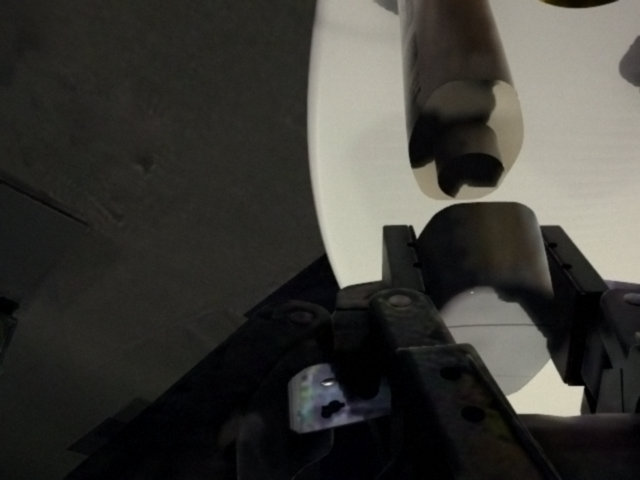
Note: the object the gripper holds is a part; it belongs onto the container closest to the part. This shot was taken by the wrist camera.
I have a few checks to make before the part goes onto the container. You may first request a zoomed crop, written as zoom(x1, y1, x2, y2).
zoom(290, 30, 640, 380)
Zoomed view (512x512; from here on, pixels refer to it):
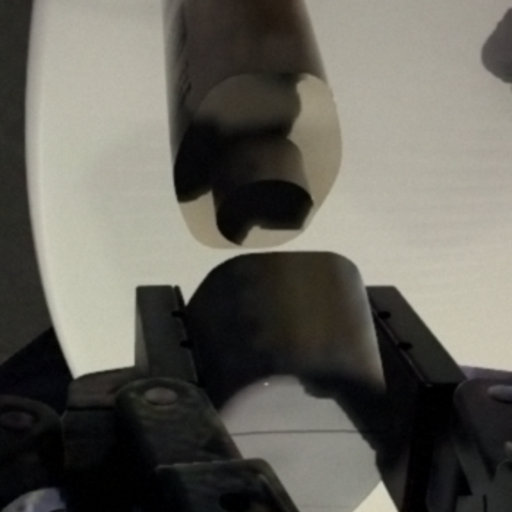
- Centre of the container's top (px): [265, 215]
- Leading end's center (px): [268, 347]
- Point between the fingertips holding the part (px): [258, 341]
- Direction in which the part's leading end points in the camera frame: [0.01, -0.76, 0.65]
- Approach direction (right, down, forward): [0.02, -0.77, 0.64]
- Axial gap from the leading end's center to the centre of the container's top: 33 mm
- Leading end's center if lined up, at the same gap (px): [291, 358]
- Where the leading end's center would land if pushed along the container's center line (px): [245, 203]
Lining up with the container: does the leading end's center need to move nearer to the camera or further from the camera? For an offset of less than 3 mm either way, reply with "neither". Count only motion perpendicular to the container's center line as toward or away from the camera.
Further
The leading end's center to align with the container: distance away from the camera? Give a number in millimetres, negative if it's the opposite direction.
4
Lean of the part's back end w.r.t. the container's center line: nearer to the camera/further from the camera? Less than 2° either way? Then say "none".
none
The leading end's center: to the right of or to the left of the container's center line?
Left
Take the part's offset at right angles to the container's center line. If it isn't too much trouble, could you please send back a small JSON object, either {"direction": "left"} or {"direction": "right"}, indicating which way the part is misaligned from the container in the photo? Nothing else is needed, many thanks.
{"direction": "left"}
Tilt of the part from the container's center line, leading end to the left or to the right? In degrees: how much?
Left, 1°
